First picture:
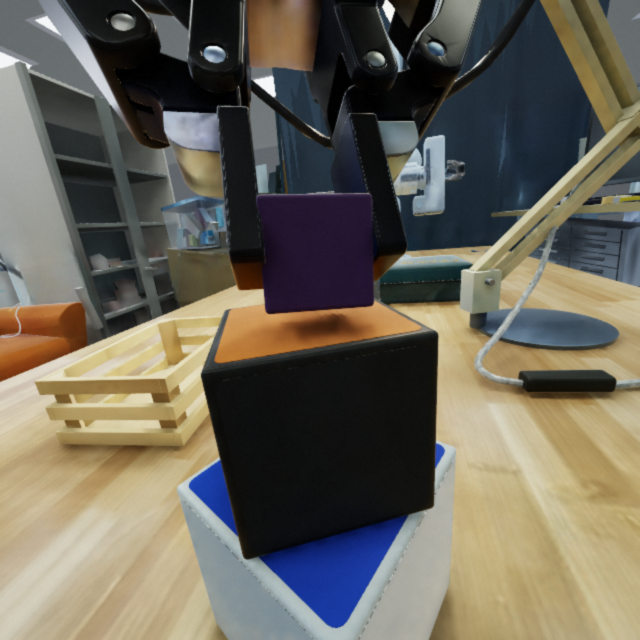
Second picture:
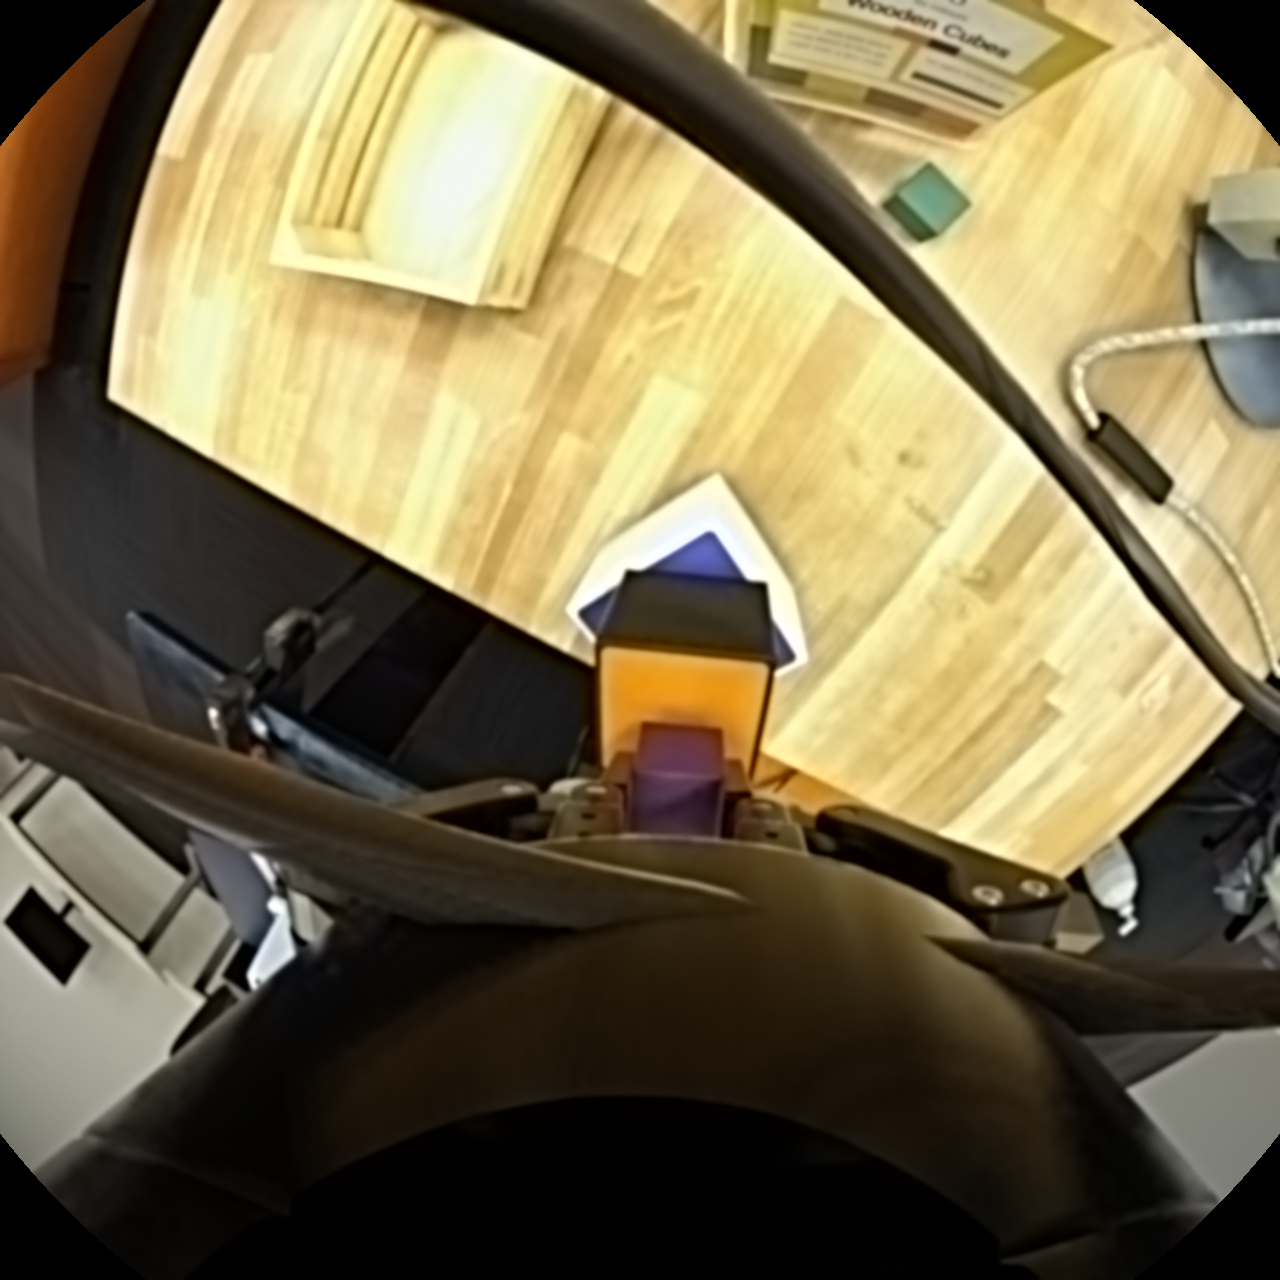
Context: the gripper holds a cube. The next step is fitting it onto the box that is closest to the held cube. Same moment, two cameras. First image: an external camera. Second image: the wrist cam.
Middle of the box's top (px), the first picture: [307, 317]
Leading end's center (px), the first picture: [313, 304]
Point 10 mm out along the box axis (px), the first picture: [303, 284]
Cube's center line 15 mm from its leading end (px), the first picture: [310, 246]
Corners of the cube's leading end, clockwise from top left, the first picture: [265, 302], [347, 296], [375, 306], [265, 315]
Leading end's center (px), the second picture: [677, 756]
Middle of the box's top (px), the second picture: [679, 721]
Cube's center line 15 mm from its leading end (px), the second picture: [676, 786]
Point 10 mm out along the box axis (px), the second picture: [676, 742]
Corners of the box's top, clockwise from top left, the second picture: [593, 639], [779, 658], [751, 790], [596, 772]
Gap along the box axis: 6 mm
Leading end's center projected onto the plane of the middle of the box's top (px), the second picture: [679, 743]
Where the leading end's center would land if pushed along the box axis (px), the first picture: [315, 325]

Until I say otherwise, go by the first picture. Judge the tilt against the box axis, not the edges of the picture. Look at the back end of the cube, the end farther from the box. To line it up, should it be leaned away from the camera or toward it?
Toward it

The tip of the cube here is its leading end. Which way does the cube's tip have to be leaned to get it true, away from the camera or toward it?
Away

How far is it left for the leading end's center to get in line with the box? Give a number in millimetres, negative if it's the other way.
+2

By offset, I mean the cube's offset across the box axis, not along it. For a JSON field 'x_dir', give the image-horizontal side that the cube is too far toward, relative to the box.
right

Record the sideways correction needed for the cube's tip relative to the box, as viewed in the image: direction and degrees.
Right, 3°

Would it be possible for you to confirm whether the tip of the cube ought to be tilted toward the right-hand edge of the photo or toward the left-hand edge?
It ought to be tilted toward the right-hand edge.

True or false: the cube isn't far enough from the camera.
True

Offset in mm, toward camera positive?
9 mm

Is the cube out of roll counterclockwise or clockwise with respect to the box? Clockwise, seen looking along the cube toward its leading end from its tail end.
Clockwise

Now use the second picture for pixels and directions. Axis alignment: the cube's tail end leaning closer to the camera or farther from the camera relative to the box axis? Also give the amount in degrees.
6° closer

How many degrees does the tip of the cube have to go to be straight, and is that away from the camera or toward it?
6°, toward the camera
